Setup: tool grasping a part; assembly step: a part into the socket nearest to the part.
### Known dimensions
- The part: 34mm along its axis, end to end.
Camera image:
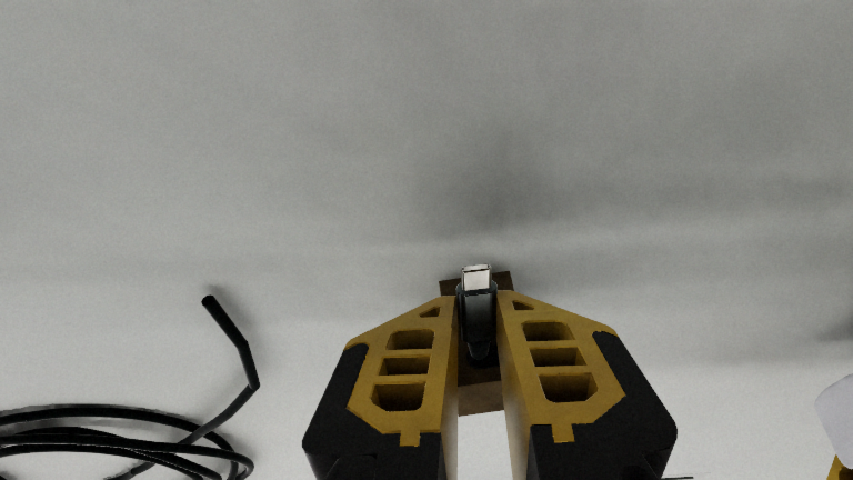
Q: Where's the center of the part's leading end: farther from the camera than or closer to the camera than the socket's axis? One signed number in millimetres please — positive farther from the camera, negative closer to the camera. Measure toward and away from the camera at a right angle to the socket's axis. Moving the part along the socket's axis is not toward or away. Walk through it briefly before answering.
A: Leading end at (479, 354), socket at (489, 355)
Gap along the axis ≈ 2.6 mm
Pushed straight in, it lands at (479, 357)
Its miss has a component of 1.7 px closer to the camera
Scale that way ≈ 3.02 px/mm
Offset = 1.7 / 3.02 = 0.6 mm
=> -0.6
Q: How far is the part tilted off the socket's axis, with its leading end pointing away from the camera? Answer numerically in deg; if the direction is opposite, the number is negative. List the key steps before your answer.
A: If it were straight, the part would be seen about 26° from end-on
It's seen about 41° from end-on
Its rear end leans 41 - 26 = 15° farther from the camera, so its leading end points closer to the camera
=> -15
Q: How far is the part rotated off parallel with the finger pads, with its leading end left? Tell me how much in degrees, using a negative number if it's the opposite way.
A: 0
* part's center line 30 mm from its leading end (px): (476, 279)
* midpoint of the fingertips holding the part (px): (477, 309)
